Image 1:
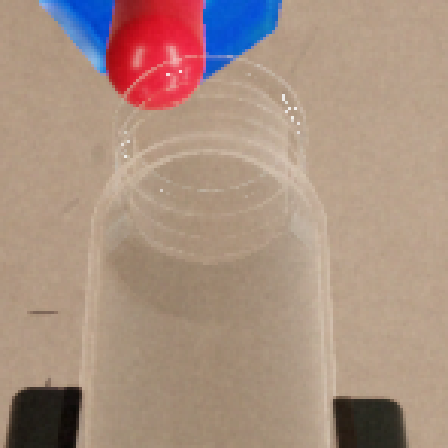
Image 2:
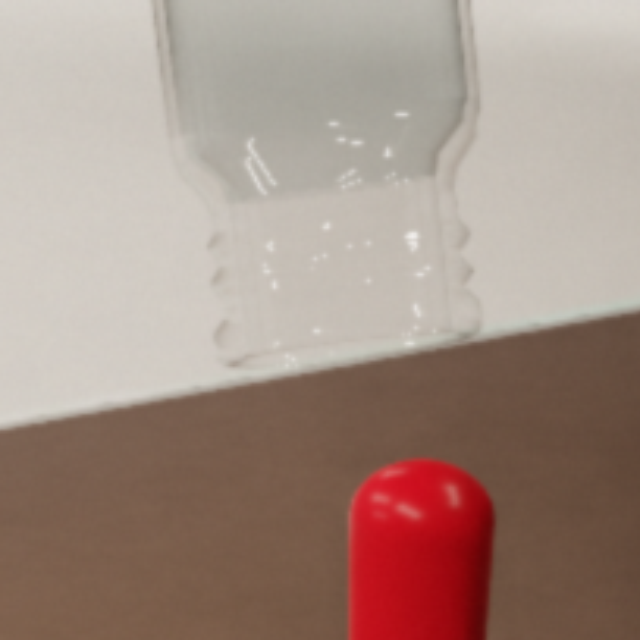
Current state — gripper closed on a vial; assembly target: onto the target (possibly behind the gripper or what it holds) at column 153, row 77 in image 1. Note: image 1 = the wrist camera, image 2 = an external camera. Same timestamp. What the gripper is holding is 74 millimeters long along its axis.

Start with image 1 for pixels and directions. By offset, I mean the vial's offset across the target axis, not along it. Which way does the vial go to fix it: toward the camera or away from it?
Toward the camera, 1.6 mm.
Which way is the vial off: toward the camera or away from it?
Away from the camera, 1.6 mm.
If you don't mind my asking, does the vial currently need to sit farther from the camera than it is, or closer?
closer
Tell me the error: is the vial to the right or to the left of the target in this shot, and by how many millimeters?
To the right, 7.1 millimeters
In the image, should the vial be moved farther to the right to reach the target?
No
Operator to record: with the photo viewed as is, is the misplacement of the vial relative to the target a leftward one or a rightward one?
Rightward
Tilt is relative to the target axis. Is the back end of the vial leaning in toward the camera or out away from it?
away
